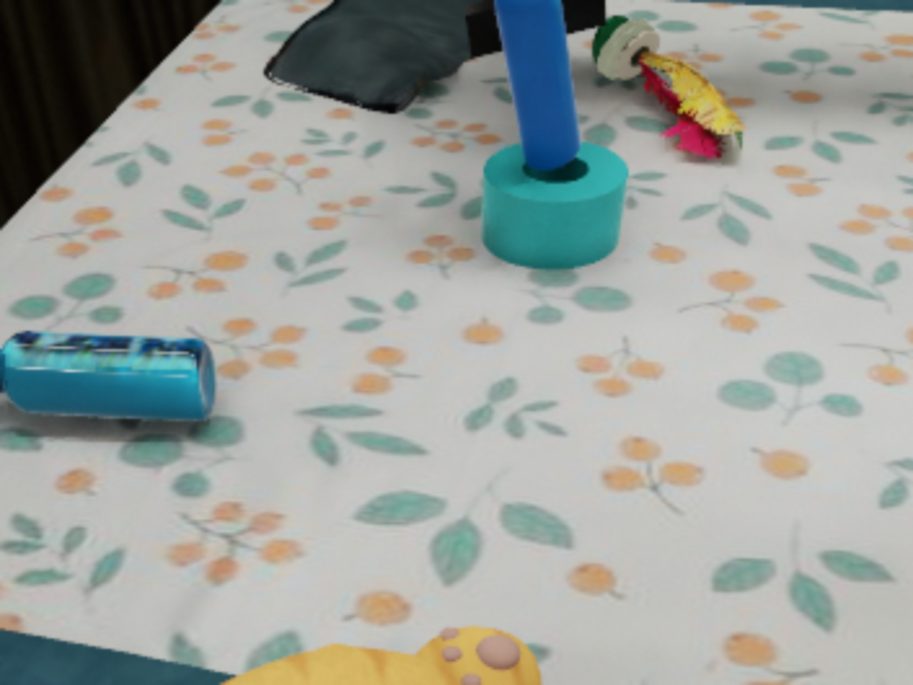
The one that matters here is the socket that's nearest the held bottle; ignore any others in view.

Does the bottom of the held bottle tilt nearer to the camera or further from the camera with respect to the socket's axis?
further
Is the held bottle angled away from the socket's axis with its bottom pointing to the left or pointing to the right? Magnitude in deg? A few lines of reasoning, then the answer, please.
Bottom at (552, 154)
50 mm back along its center line: (539, 70)
If it were straight, that would be at (560, 61)
The difference has a component of 20.8 px to the left
At about 1.75 px/mm, that's 20.8 / 1.75 = 11.9 mm
Its top leans asin(11.9 / 50) = 14° that way, so its bottom points to the right
So: right, 14 degrees
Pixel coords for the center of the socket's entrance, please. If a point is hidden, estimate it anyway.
(555, 168)
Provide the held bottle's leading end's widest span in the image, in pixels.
56 px
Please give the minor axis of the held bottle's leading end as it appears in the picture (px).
30 px
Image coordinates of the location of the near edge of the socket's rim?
(554, 183)
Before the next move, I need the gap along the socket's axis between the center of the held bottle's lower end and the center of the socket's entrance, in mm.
7.1 mm
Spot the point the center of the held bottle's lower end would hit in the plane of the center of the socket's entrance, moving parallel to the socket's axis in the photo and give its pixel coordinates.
(551, 166)
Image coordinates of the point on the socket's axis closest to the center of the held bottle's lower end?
(556, 156)
